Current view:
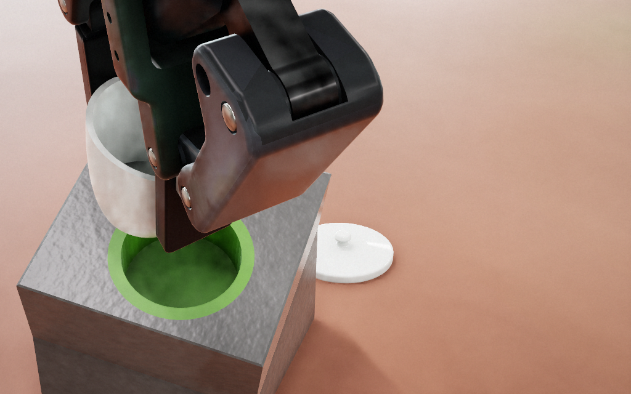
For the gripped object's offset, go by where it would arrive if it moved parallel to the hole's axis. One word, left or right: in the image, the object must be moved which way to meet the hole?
right

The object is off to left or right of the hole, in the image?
Left

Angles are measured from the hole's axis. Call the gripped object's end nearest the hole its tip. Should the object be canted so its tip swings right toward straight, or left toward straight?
Right

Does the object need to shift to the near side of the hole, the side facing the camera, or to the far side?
far

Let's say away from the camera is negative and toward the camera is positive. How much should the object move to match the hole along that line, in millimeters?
-3 mm

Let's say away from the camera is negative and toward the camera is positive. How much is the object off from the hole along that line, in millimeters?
+3 mm

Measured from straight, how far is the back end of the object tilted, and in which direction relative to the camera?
5°, away from the camera

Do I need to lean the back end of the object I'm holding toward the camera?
Yes.

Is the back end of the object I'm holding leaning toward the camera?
No.
